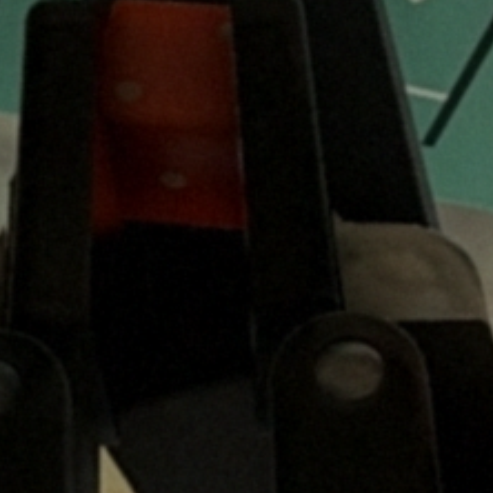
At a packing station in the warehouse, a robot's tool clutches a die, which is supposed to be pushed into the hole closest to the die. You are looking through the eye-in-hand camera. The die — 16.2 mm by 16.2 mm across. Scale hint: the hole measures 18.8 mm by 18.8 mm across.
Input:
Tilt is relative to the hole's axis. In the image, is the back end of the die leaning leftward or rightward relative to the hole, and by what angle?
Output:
Rightward, 11°

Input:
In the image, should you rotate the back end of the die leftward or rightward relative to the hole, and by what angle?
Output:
Leftward, 11°

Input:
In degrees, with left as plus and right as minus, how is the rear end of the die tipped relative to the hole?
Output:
-11°

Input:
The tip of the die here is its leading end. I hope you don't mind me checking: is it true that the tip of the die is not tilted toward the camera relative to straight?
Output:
Yes

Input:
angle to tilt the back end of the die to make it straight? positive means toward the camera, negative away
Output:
-12°

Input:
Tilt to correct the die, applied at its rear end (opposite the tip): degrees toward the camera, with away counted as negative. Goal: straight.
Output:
-12°

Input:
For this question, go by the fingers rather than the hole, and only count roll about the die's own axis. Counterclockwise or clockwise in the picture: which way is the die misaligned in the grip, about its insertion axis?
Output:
clockwise

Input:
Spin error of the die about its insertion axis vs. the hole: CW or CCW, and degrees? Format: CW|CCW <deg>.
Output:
CW 15

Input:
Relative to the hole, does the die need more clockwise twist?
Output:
No.

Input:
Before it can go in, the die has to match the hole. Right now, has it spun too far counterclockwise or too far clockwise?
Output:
clockwise
